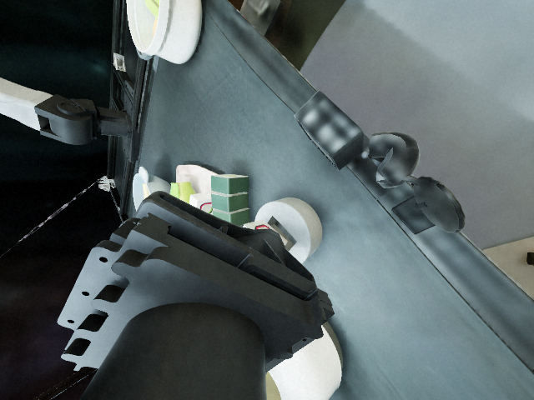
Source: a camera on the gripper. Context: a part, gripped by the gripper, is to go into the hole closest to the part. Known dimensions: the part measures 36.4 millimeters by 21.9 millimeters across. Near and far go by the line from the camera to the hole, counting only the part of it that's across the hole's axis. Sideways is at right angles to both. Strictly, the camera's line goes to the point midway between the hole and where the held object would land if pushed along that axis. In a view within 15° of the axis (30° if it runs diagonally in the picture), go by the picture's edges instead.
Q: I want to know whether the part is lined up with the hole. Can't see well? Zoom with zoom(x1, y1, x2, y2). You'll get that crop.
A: zoom(230, 180, 330, 280)
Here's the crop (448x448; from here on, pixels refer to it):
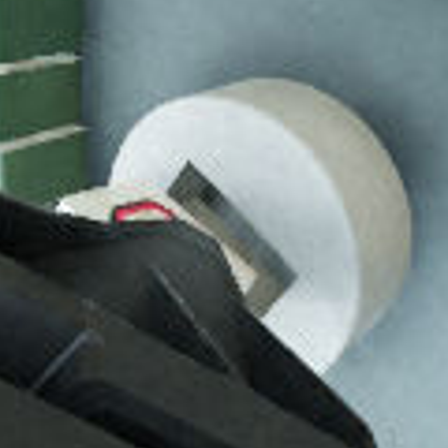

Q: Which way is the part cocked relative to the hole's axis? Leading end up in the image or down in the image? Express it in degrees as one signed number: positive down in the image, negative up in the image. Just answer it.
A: 0

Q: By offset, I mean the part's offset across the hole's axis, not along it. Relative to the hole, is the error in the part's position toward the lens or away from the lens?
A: Away from the lens

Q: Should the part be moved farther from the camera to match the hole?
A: No

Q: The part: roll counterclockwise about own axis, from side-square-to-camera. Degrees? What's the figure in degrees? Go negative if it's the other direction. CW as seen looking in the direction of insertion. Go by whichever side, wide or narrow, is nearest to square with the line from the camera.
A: 25

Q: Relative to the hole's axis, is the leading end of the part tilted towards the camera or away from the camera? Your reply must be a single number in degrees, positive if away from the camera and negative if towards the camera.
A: 16

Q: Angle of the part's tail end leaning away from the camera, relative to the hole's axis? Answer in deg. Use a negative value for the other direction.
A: -16

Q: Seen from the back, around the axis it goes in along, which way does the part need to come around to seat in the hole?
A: Clockwise

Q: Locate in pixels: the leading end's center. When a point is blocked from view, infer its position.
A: [176, 257]

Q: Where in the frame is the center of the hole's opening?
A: [218, 246]

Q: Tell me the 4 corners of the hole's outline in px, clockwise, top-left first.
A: [188, 158], [300, 275], [248, 335], [147, 220]

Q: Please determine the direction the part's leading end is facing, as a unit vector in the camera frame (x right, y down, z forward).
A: [0.43, -0.02, 0.90]

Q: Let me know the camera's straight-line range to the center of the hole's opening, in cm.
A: 19.2 cm

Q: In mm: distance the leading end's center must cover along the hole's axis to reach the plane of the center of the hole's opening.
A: 7 mm

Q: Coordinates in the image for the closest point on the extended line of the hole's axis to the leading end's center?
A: [202, 255]

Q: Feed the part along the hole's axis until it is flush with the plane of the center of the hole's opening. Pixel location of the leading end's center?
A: [192, 248]
